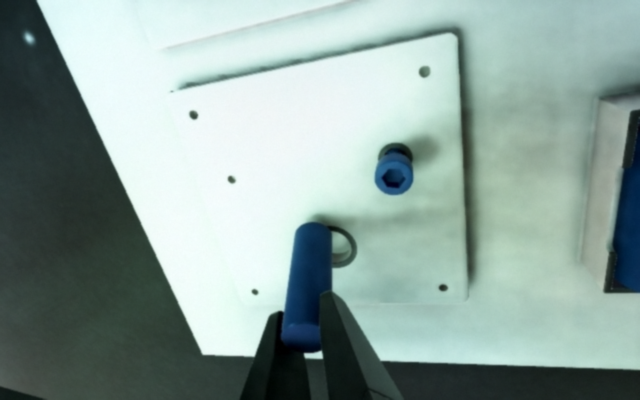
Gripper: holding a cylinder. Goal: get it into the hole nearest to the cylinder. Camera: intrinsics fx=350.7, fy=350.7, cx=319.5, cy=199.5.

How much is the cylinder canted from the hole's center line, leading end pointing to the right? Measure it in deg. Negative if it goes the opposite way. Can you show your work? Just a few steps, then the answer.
Leading end at (313, 236)
30 mm back along its center line: (309, 291)
If it were straight, that would be at (294, 281)
The difference has a component of 18.1 px to the right
At about 2.83 px/mm, that's 18.1 / 2.83 = 6.4 mm
Its rear end leans asin(6.4 / 30) = 12° that way, so its leading end points to the left
So: -12

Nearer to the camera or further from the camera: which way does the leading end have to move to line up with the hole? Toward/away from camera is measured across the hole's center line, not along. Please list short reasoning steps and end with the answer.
Leading end at (313, 236), hole at (332, 247)
Gap along the axis ≈ 4.7 mm
Pushed straight in, it lands at (315, 230)
Its miss has a component of 10.3 px nearer to the camera
Scale that way ≈ 1.87 px/mm
Offset = 10.3 / 1.87 = 5.5 mm
So: further

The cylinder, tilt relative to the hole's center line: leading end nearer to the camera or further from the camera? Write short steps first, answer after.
Leading end at (313, 236)
30 mm back along its center line: (309, 291)
If it were straight, that would be at (294, 281)
The difference has a component of 4.9 px further from the camera
At about 2.13 px/mm, that's 4.9 / 2.13 = 2.3 mm
Its rear end leans asin(2.3 / 30) = 4° that way, so its leading end points nearer to the camera
So: nearer
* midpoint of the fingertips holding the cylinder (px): (304, 308)
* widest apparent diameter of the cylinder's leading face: 38 px
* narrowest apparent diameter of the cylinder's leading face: 29 px
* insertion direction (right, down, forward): [0.21, -0.44, 0.87]
